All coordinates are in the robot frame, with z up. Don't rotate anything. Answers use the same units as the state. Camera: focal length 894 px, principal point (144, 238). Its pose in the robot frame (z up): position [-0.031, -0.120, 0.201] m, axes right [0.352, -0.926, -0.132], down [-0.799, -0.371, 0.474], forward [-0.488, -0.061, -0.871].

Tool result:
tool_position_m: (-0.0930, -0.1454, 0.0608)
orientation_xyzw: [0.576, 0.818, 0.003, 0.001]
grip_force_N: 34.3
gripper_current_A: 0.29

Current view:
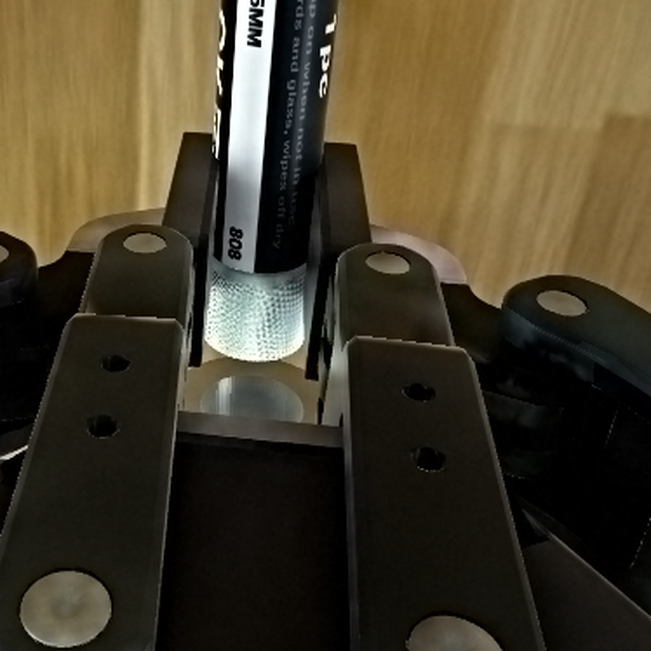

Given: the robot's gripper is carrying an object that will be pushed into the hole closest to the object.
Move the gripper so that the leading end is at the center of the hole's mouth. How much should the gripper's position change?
(-0.0201, -0.0087, -0.0065)
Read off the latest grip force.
34.3 N
